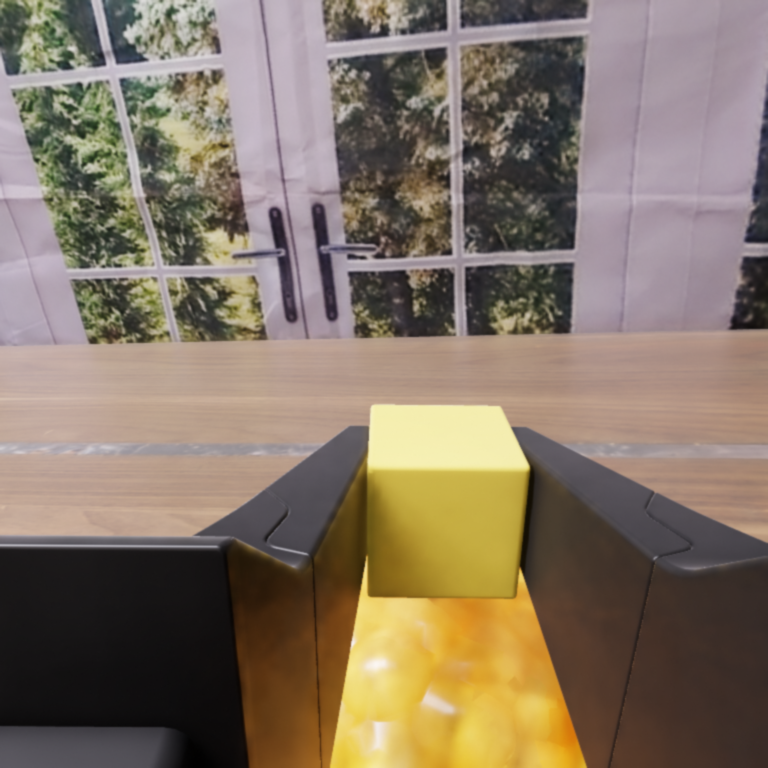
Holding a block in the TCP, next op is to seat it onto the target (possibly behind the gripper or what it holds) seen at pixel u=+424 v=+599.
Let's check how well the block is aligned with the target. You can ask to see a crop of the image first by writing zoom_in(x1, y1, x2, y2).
zoom_in(290, 290, 720, 720)
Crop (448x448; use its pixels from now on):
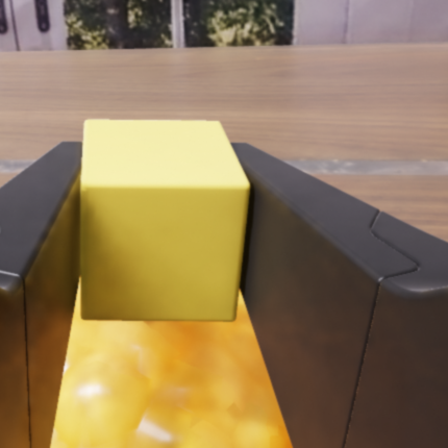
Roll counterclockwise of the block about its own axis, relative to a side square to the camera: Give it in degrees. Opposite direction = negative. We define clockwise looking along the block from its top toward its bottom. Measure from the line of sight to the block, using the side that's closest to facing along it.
+6
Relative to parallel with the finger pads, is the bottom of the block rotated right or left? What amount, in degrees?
0°
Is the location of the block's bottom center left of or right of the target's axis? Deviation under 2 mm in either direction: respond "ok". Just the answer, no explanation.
Right
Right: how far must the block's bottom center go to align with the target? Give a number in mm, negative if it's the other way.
-3
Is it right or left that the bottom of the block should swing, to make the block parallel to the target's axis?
Right
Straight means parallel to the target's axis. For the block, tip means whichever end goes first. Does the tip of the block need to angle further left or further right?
Further right
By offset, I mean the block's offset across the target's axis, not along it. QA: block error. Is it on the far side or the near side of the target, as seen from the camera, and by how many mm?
Near side, 7 mm
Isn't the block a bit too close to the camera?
Yes
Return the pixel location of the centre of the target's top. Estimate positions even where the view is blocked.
(139, 322)
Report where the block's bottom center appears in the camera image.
(152, 275)
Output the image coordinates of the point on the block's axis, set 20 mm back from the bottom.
(157, 173)
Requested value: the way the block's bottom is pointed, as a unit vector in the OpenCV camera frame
[-0.01, 0.94, 0.35]
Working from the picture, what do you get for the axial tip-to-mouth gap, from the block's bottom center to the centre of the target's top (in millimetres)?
16 mm
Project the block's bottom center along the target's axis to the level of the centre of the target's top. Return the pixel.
(155, 347)
